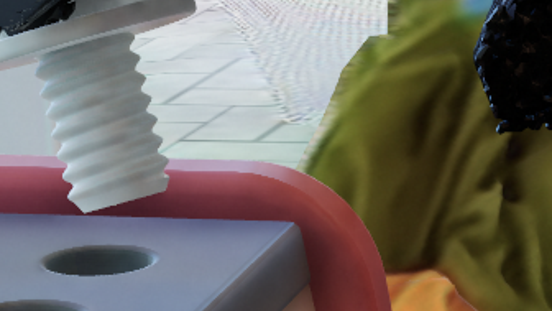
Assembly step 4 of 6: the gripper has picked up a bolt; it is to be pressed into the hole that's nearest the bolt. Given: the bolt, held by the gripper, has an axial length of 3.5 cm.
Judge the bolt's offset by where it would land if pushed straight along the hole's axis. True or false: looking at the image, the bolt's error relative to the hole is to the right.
True

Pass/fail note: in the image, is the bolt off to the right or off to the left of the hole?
Off to the right

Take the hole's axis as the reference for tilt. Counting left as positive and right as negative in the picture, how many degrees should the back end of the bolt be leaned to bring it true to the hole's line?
-12°

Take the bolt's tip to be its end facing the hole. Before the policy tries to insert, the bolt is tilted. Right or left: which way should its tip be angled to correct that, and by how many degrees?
Left, 12 degrees

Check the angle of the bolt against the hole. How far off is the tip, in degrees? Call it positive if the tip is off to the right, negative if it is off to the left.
+12°

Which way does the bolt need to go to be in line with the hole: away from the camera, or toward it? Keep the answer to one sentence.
It needs to go away from the camera.

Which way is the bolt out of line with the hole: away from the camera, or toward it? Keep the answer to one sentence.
It is out of line toward the camera.

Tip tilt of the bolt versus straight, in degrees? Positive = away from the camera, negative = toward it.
-14°

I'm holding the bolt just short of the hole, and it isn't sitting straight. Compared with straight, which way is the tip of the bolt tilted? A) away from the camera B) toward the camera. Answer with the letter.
B

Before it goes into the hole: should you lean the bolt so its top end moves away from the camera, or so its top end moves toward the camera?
toward
